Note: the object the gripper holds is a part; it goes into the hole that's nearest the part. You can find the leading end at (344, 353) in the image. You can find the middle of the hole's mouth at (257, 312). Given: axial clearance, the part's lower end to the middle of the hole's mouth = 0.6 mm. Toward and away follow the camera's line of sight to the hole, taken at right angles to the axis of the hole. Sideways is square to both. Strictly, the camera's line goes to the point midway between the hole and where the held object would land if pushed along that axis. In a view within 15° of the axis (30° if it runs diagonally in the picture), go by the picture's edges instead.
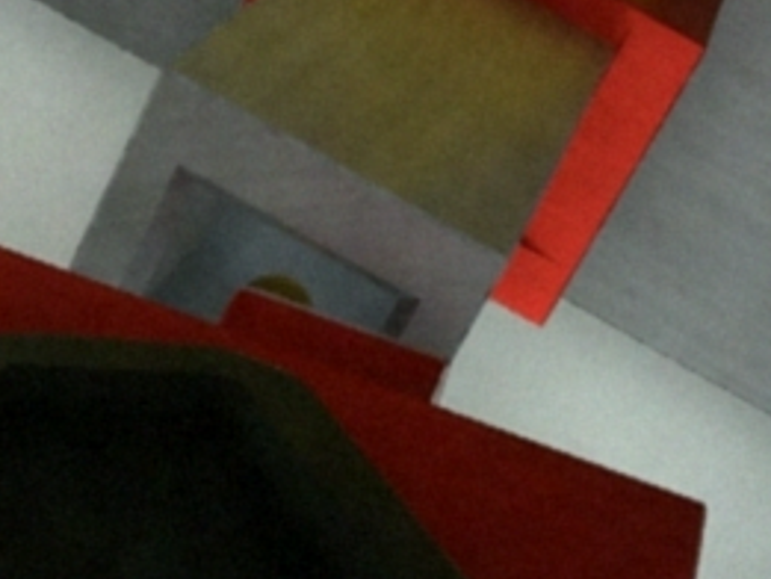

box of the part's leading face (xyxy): [234, 275, 457, 429]
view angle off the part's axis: 29 deg

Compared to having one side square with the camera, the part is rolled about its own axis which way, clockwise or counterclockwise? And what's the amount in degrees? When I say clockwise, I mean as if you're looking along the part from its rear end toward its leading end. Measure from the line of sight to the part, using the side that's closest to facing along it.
counterclockwise, 14 deg

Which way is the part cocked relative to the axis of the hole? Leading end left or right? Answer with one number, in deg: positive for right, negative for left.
0

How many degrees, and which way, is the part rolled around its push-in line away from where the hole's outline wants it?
11° counterclockwise.

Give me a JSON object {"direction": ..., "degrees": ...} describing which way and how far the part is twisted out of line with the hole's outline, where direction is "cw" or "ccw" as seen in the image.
{"direction": "ccw", "degrees": 11}
